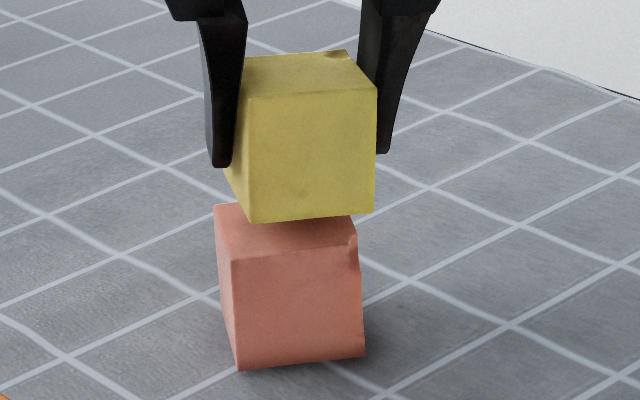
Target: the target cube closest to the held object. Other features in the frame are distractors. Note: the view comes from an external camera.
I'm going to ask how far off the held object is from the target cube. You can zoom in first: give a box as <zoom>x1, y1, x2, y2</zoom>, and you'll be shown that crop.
<zoom>150, 0, 460, 310</zoom>
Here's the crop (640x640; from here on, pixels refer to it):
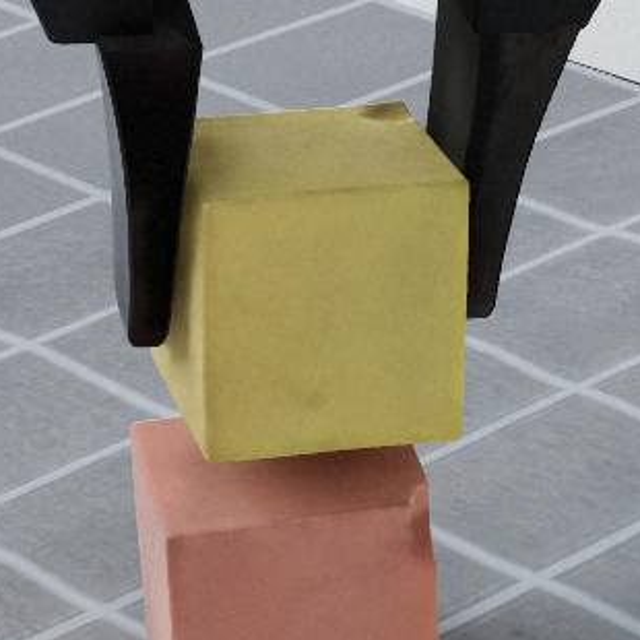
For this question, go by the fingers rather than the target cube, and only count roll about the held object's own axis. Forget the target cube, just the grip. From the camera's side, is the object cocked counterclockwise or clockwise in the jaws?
counterclockwise
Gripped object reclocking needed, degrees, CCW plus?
-6°
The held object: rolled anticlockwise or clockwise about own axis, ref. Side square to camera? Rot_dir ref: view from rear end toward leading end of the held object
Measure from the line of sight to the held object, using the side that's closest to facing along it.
anticlockwise
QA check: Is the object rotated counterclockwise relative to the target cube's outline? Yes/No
Yes
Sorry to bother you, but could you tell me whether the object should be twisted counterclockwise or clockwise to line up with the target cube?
Clockwise
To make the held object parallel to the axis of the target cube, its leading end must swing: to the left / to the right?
right
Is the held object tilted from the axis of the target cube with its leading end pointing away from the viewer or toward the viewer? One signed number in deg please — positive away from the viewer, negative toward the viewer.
-2
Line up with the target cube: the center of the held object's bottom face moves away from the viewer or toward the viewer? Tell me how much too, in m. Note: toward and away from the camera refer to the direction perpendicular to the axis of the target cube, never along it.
toward, 0.0005 m
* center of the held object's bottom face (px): (304, 399)
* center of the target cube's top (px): (280, 457)
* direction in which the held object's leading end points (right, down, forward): [-0.03, 0.91, 0.40]
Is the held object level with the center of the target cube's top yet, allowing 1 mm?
no
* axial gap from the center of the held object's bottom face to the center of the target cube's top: 0.0080 m
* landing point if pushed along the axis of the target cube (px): (307, 454)
